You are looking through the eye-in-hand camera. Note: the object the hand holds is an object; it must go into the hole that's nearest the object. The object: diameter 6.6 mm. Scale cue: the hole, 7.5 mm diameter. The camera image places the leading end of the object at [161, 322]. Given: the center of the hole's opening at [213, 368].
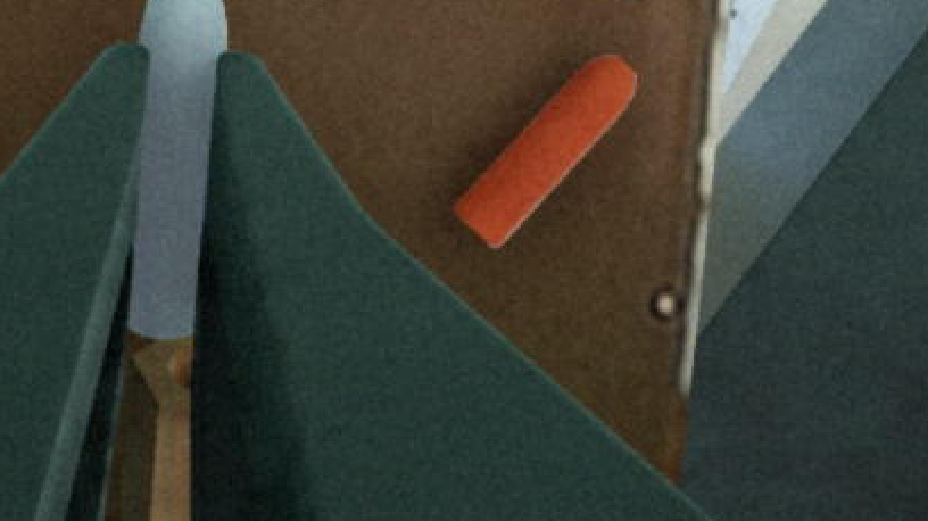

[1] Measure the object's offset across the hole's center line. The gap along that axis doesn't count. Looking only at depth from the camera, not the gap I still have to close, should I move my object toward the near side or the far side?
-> Toward the far side.
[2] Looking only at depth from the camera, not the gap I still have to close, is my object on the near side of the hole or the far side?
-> It's on the near side.
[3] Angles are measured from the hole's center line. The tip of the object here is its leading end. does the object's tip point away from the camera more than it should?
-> no
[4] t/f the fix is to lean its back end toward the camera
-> true
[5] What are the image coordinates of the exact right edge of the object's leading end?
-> [204, 325]
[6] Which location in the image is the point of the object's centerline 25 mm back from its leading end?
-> [184, 22]
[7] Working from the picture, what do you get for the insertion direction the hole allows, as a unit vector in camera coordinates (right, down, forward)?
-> [-0.09, 0.93, 0.36]
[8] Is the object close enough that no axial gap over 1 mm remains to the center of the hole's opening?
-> No
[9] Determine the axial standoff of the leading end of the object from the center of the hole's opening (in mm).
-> 8 mm
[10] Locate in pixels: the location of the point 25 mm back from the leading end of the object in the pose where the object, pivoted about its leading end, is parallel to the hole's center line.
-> [183, 37]
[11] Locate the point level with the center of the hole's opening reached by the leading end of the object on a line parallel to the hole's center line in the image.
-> [155, 409]
